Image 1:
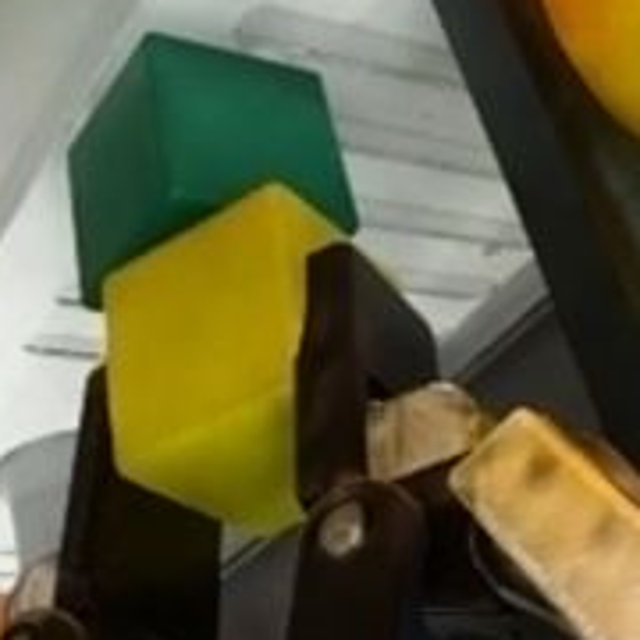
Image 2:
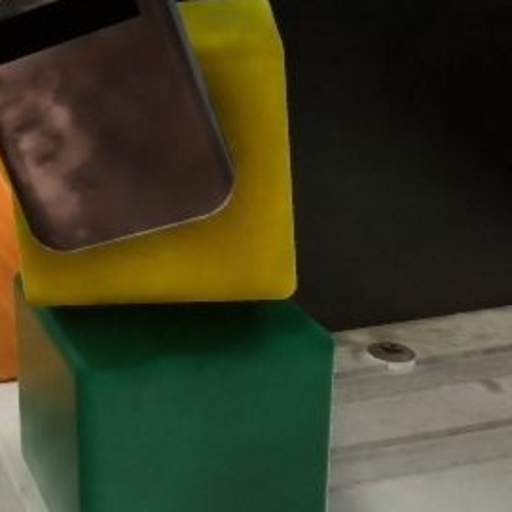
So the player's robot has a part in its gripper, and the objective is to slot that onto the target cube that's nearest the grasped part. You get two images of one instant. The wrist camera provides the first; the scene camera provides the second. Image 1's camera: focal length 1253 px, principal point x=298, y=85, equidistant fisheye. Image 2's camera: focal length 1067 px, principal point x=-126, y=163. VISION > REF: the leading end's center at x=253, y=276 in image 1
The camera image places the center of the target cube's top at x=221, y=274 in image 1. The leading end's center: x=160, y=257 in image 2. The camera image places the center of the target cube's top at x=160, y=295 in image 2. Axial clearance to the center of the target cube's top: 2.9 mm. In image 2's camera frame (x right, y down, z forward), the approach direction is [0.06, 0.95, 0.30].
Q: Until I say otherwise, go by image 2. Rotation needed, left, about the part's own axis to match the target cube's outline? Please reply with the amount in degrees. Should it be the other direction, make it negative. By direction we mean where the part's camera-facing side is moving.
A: -24
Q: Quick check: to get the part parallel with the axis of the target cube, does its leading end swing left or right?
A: left
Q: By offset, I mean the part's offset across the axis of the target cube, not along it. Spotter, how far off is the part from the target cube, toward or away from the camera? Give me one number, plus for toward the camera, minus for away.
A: -5.0 mm
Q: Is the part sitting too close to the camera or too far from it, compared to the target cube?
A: Too far
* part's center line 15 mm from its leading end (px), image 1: x=267, y=371
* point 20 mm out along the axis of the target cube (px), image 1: x=248, y=405
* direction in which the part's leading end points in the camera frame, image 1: [-0.14, -0.71, 0.69]
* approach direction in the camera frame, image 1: [-0.20, -0.75, 0.62]
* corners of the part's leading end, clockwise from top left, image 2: x=55, y=221, x=282, y=209, x=298, y=303, x=22, y=311
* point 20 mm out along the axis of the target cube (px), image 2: x=163, y=135
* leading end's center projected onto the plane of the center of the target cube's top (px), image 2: x=160, y=278
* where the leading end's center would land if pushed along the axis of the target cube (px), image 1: x=249, y=258
